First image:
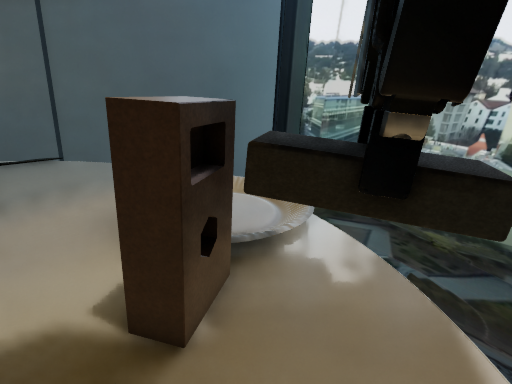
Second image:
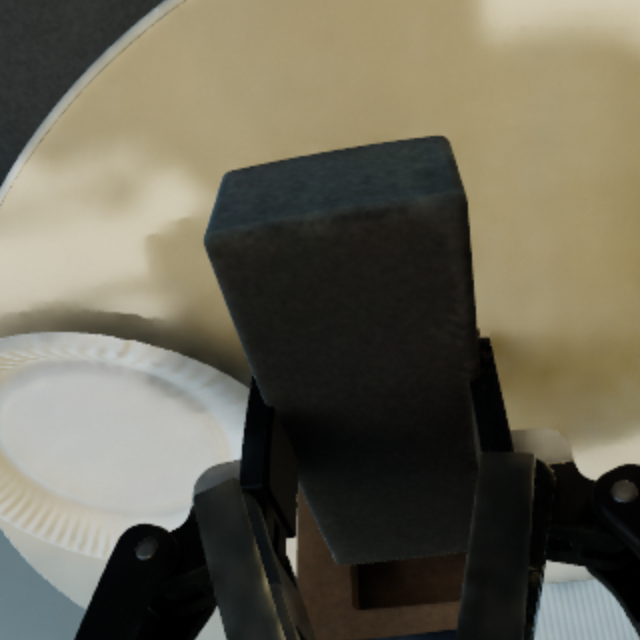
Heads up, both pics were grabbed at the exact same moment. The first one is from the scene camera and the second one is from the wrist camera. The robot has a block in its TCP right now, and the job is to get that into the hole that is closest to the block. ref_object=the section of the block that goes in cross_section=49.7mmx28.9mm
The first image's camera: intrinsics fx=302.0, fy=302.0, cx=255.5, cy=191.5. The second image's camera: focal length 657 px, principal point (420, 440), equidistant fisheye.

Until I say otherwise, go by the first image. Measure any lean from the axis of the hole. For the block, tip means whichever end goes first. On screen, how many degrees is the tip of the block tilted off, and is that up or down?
3°, up

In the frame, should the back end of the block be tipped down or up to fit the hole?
up

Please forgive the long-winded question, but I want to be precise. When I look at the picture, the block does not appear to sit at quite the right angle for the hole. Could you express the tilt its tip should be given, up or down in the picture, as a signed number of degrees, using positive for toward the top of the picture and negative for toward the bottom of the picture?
-3°

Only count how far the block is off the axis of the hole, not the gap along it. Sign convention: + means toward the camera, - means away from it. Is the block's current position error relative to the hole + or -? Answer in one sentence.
The error is -.

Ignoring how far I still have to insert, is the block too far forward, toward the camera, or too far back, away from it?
It's too far back.

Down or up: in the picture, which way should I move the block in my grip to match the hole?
up
